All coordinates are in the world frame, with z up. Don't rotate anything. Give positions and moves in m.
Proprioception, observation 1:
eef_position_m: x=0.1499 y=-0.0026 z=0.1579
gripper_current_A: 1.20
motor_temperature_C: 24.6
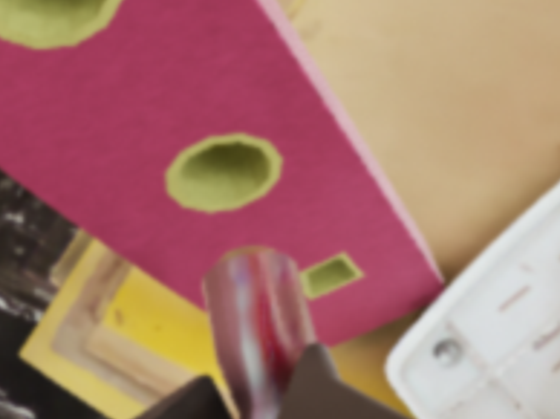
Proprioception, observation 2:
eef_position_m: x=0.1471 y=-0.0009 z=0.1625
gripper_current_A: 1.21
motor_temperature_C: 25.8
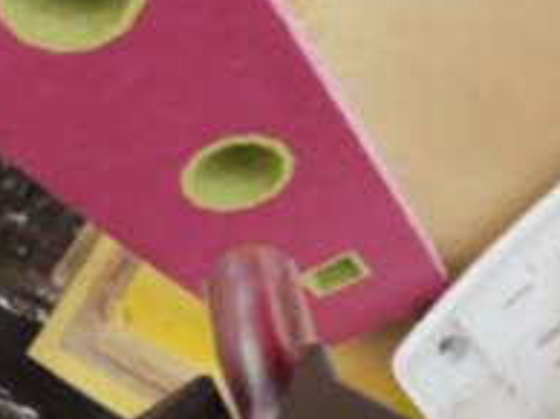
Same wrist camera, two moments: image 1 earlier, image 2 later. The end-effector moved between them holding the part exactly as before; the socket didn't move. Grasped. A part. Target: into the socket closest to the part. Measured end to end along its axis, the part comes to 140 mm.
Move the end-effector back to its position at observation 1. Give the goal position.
x=0.1499 y=-0.0026 z=0.1579
